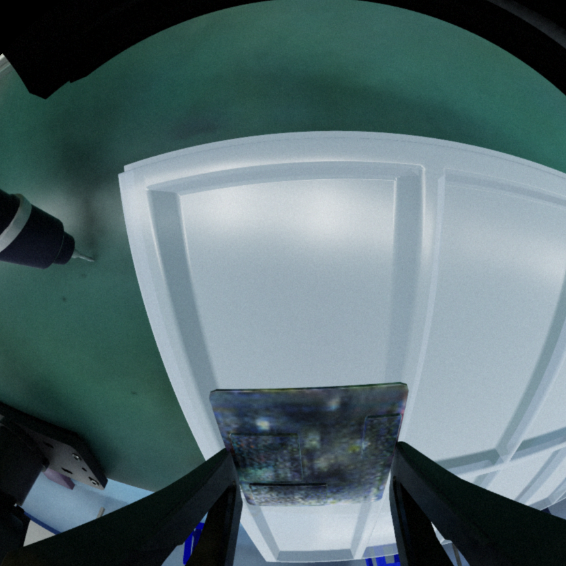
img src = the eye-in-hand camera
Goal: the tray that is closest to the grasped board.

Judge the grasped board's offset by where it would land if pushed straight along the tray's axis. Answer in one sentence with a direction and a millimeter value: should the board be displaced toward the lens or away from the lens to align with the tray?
It should be displaced 4.1 mm toward the lens.

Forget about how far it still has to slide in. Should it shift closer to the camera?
Yes

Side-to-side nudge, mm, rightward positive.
-5.4 mm

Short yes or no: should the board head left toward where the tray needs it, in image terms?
Yes

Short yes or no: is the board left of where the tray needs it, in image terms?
No

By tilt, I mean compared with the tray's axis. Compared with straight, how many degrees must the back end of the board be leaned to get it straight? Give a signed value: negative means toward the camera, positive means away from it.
+3°
